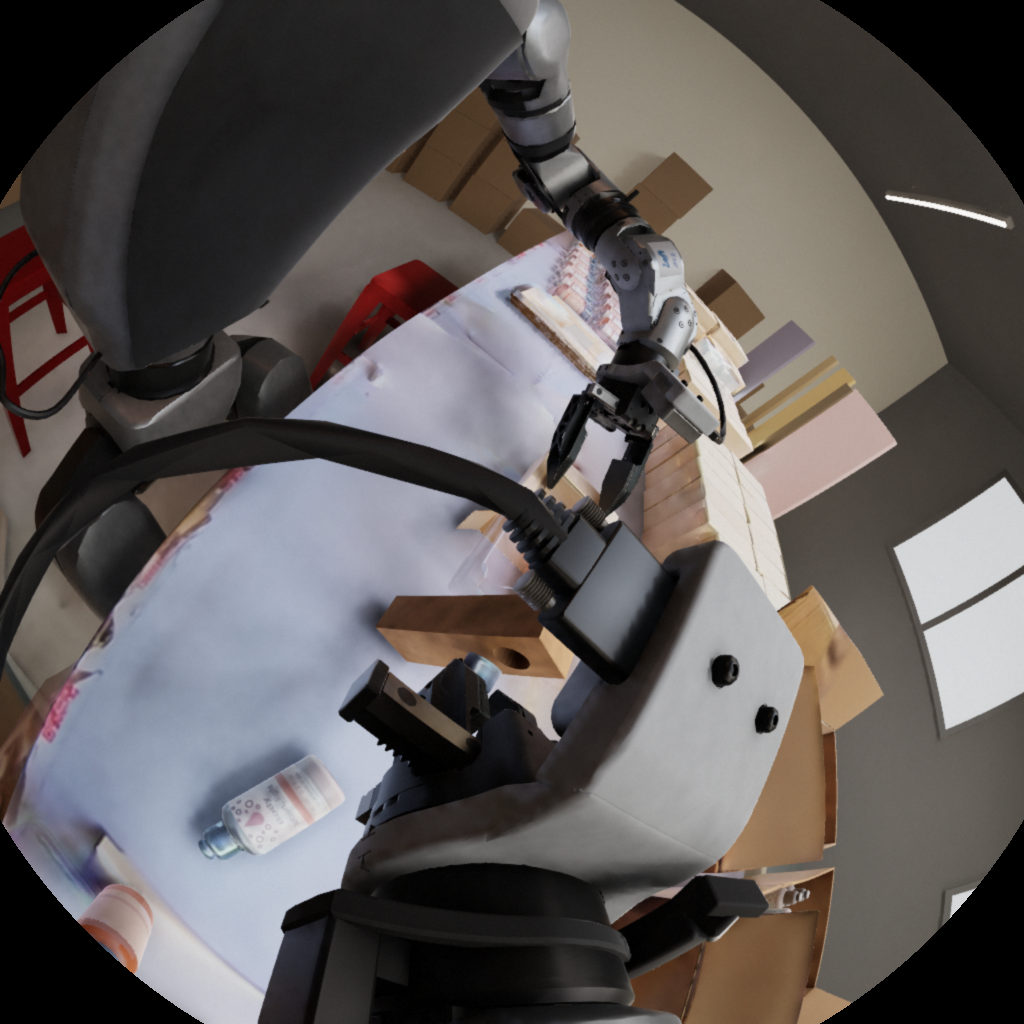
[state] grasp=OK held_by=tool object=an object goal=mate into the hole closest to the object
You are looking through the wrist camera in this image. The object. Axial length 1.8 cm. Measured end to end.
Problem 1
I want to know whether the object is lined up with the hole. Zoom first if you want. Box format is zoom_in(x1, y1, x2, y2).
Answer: zoom_in(440, 590, 560, 710)
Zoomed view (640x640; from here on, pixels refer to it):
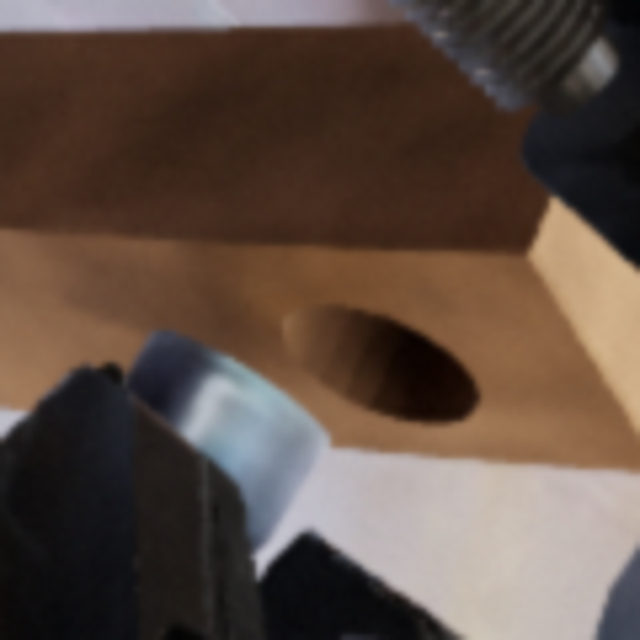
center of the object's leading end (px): [240, 388]
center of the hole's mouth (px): [380, 366]
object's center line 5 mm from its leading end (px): [209, 437]
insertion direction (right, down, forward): [0.35, -0.61, 0.72]
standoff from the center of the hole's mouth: 7.0 mm
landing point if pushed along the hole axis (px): [272, 322]
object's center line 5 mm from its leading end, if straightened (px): [217, 436]

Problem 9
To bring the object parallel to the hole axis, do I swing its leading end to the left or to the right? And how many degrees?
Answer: left, 6.3°

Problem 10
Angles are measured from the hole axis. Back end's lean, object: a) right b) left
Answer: b

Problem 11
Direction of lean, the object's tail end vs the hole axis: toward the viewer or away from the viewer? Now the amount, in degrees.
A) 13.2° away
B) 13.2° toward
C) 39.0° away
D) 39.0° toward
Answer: A

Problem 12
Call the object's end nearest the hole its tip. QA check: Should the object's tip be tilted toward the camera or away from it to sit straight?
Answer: The tip should be tilted 13.2° away from the camera.

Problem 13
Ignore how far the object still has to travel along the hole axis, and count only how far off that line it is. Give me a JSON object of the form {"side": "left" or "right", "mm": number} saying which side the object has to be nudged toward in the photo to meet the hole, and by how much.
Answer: {"side": "right", "mm": 9.9}

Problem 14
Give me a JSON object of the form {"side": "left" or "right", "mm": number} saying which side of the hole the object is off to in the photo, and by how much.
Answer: {"side": "left", "mm": 9.9}
